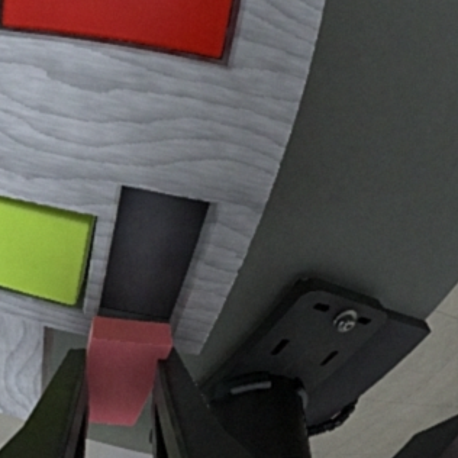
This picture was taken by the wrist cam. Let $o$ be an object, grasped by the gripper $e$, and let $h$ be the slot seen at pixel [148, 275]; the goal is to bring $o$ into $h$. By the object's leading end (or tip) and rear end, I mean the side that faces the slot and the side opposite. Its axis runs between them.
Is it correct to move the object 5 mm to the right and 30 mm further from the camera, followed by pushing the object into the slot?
Not yet. That move goes the wrong way. Swing the object's rear end 7 degrees to the left, pivoting on its leading end. Shift the object 5 mm to the right and 30 mm nearer to the camera. Then push it straight in.

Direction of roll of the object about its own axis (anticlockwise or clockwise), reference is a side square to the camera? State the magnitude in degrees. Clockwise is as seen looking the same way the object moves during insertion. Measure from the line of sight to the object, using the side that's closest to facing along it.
10 degrees clockwise

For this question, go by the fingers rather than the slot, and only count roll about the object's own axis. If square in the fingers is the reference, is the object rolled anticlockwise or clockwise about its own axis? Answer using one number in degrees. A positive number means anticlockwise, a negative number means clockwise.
-10
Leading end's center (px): (116, 368)
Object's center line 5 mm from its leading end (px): (116, 382)
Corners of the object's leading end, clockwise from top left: (93, 314), (170, 322), (133, 406), (74, 401)
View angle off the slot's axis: 41 degrees
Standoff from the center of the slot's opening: 8 mm
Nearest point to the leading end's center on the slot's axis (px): (146, 297)
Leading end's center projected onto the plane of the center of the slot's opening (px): (120, 347)
